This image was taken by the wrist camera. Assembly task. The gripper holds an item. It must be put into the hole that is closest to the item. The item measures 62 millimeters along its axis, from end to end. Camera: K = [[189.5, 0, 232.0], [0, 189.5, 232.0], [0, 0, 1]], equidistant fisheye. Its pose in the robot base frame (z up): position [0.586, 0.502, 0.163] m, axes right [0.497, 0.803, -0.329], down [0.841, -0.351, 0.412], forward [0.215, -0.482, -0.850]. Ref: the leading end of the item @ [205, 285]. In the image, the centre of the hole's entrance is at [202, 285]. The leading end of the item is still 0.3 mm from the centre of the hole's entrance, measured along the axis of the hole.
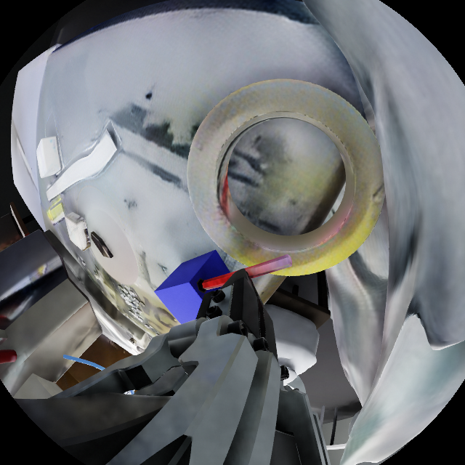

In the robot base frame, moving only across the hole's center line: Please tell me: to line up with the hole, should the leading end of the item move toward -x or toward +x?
-x
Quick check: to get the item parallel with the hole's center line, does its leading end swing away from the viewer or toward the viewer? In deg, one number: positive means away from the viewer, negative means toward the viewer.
-0.1
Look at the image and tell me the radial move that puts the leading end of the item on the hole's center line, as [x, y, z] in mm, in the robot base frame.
[-1.3, 0.0, 2.0]
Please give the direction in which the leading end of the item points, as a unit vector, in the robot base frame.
[0.00, -1.00, 0.00]
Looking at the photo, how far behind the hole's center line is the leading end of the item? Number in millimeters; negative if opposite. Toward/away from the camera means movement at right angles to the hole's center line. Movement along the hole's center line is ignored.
+2.4
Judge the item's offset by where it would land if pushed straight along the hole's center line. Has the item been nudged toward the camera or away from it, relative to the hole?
Away from it
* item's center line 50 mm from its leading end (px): [270, 266]
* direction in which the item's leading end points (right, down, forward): [-0.80, 0.35, 0.48]
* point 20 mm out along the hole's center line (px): [225, 279]
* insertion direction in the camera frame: [-0.80, 0.35, 0.48]
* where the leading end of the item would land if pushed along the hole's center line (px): [204, 285]
